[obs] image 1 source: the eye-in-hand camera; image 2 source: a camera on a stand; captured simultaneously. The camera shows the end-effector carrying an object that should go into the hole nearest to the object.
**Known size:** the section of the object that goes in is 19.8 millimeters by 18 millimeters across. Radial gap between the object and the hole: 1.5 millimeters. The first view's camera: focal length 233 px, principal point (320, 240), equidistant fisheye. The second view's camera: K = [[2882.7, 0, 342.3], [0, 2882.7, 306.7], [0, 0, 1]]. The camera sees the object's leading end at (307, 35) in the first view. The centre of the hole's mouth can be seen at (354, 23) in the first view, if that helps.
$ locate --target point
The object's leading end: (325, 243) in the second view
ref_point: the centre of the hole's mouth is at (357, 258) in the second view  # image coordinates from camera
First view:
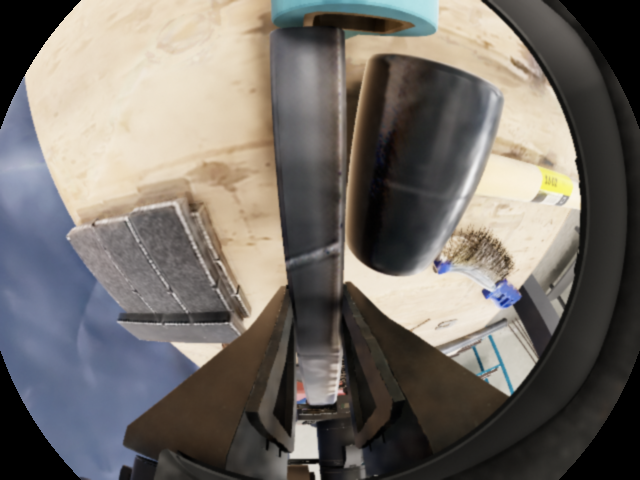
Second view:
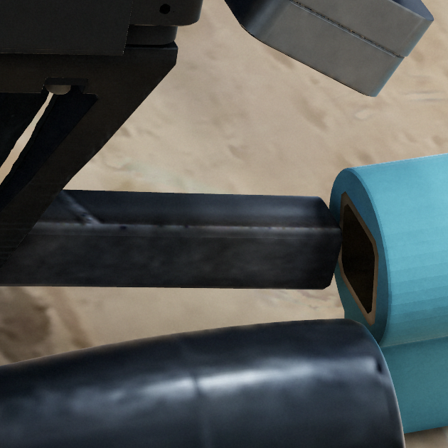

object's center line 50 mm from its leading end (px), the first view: (312, 194)
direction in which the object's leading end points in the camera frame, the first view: [-0.02, -0.86, -0.50]
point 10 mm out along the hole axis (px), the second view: (319, 265)
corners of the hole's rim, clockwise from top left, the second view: (344, 197), (375, 249), (371, 320), (340, 267)
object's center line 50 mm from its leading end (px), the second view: (135, 240)
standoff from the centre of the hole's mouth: 3.7 mm
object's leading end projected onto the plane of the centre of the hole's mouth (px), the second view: (339, 240)
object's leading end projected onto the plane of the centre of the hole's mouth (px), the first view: (306, 23)
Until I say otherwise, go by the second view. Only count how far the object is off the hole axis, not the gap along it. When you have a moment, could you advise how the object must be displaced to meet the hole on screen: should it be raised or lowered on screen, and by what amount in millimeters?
Lowered, 5.1 mm
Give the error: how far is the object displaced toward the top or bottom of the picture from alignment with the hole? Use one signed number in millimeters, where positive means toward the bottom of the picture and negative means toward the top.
-5.1 mm
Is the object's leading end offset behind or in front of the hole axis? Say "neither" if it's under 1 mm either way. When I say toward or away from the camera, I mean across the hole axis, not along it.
behind
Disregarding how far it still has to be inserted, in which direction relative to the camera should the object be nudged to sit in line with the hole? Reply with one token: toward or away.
toward
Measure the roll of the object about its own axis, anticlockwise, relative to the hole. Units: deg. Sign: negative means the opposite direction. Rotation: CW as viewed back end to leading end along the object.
+1
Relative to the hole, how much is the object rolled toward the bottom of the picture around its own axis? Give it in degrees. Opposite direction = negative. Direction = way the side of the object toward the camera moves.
-1
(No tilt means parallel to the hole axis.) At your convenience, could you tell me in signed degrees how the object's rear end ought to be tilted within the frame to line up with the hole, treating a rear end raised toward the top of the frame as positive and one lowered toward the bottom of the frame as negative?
-9°
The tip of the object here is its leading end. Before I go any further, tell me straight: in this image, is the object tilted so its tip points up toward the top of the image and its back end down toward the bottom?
No
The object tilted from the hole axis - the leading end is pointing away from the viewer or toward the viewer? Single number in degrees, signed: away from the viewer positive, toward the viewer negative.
+7
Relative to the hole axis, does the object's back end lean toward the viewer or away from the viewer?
toward
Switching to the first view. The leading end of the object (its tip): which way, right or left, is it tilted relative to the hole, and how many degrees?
Left, 2°
